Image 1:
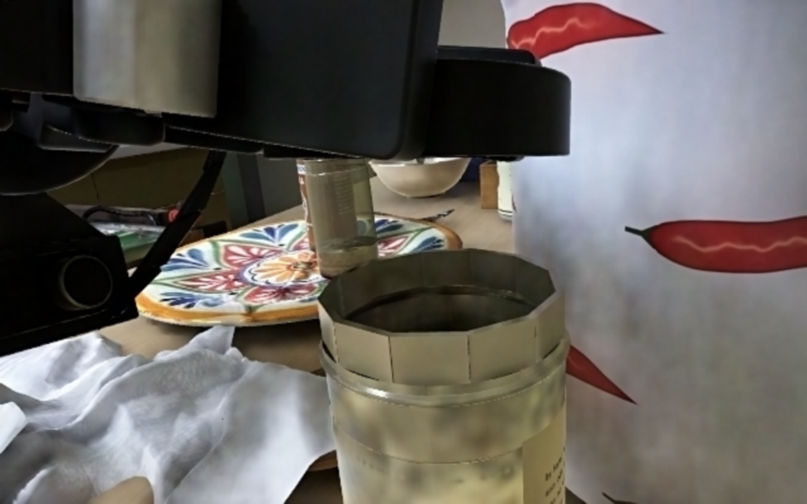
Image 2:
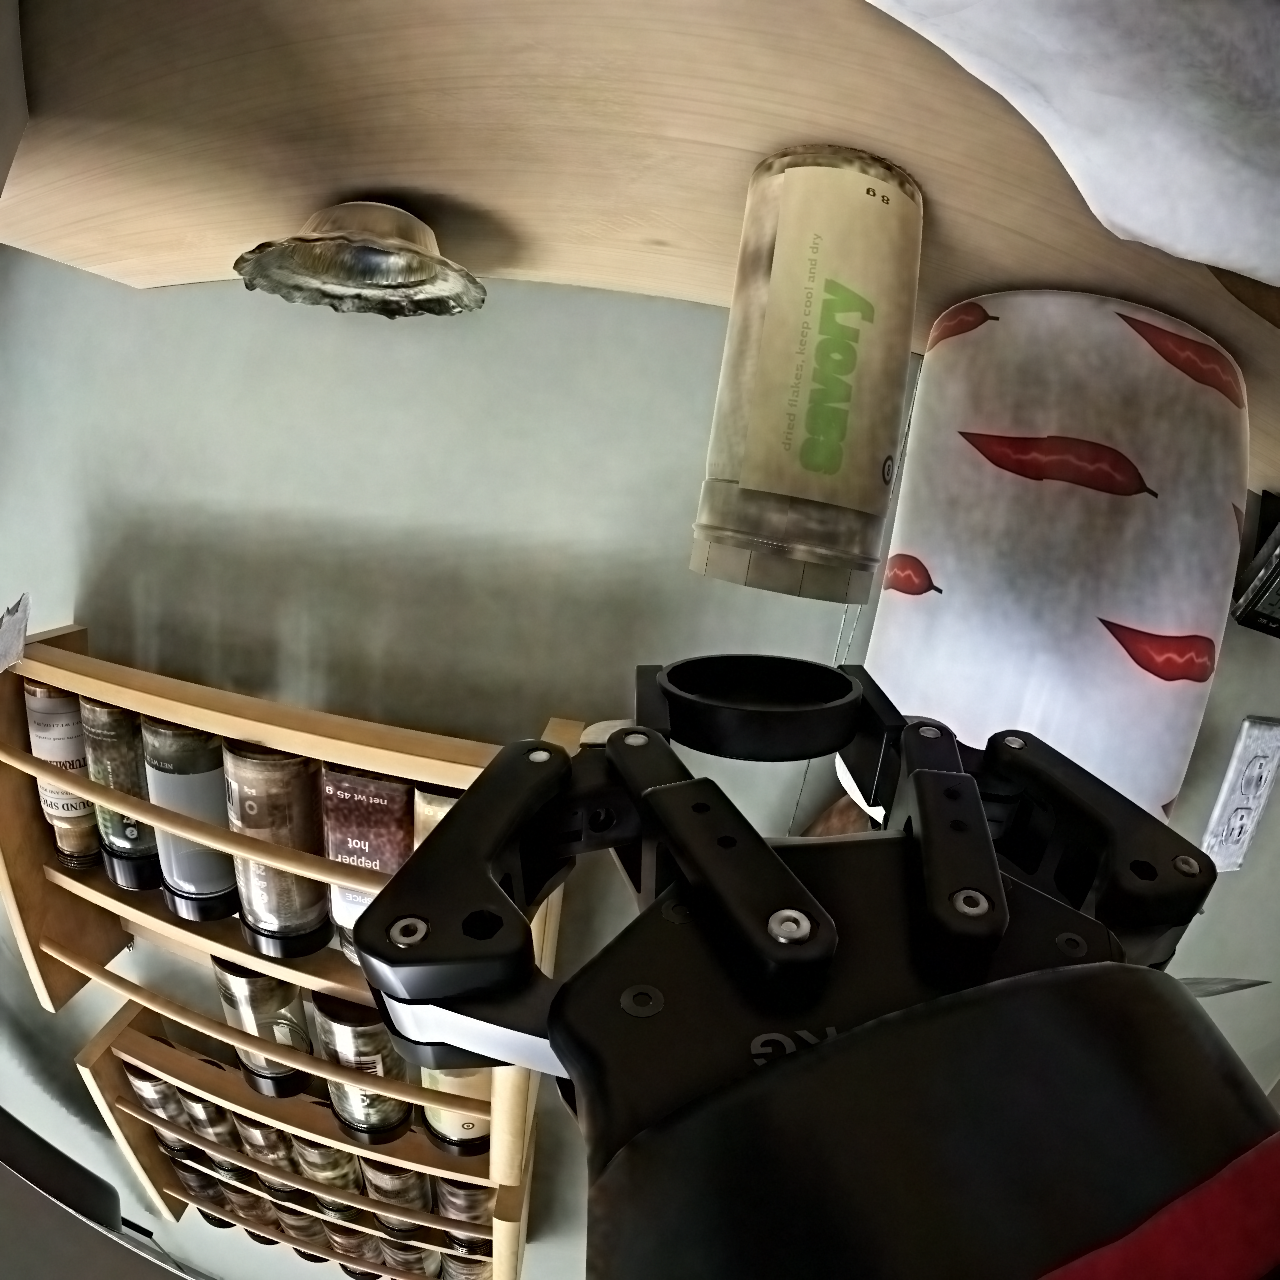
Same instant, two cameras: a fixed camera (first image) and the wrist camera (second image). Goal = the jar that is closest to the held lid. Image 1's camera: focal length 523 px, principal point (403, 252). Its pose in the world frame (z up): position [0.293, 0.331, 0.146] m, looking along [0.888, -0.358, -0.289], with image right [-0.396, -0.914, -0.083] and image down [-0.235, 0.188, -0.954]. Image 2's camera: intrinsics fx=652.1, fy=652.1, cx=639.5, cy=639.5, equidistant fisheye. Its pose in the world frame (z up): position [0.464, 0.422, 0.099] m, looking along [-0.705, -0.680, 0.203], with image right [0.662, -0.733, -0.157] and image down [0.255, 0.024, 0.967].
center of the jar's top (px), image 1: (438, 283)
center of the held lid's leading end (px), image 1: (415, 157)
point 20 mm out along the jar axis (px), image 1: (431, 174)
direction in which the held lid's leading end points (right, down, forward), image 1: [0.01, 0.99, 0.17]
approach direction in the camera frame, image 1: [0.08, 0.95, 0.29]
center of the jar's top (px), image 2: (779, 584)
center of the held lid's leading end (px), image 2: (760, 678)
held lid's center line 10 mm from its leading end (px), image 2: (757, 717)
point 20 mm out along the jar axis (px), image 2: (763, 664)
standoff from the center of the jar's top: 23.1 mm
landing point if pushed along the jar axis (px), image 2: (778, 585)
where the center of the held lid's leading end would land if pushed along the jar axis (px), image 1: (425, 284)
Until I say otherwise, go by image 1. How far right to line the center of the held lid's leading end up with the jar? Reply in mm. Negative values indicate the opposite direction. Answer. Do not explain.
+2.4
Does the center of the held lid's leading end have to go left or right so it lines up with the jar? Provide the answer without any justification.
right
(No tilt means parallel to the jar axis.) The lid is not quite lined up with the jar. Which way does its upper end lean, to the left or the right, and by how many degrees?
To the right, 4°
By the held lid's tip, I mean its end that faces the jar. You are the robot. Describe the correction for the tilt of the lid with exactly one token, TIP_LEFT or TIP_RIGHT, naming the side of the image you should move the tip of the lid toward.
TIP_RIGHT
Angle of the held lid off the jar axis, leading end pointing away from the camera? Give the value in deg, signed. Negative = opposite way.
-7
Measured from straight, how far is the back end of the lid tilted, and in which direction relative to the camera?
7°, away from the camera
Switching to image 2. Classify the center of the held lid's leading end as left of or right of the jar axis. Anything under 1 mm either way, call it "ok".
ok
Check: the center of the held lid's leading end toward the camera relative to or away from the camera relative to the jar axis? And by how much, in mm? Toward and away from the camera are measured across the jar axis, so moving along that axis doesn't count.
toward, 2.4 mm
